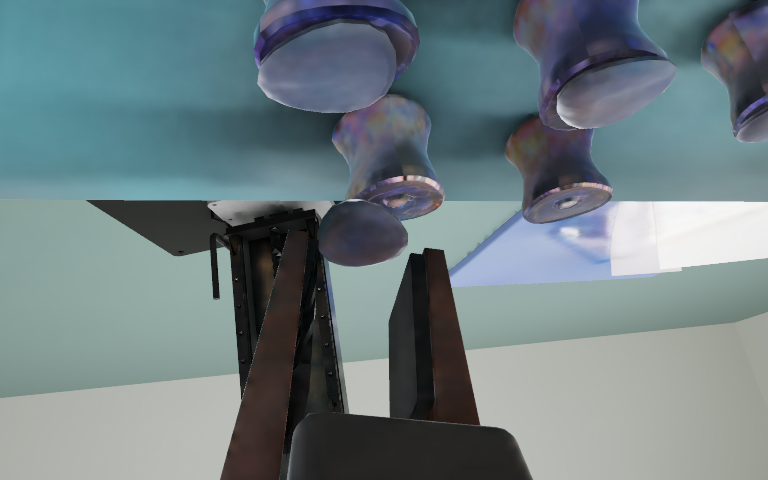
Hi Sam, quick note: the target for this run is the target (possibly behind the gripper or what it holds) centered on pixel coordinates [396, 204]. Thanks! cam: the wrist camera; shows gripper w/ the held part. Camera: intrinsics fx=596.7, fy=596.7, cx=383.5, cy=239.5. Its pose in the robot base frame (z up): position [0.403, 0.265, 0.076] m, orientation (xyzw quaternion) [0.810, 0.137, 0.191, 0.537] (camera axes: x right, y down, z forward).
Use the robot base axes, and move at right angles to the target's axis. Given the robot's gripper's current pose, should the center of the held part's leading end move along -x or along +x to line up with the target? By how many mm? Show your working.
Move right ≈ 9.0 mm, along [0.87, 0.48, 0.00]
Move to the far side ≈ 1.3 mm, along [0.48, -0.87, 0.00]
x: 9.0 × 0.87 + 1.3 × 0.48 = 8.5 mm
So: +x, 8.5 mm
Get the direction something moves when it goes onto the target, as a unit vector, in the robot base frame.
[0.00, 0.00, -1.00]
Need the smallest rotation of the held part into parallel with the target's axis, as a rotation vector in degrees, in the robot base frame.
[19, 18, 0]
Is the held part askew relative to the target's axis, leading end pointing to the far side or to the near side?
far side
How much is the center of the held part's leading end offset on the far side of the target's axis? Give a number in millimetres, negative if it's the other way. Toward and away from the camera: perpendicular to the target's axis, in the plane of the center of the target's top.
-1.3
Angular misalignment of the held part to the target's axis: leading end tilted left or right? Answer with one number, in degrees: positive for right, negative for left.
6
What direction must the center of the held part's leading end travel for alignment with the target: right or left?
right
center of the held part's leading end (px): [360, 233]
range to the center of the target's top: 13.4 cm
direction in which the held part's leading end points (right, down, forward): [-0.01, -0.70, 0.71]
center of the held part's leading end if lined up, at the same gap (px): [401, 229]
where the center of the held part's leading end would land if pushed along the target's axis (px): [356, 208]
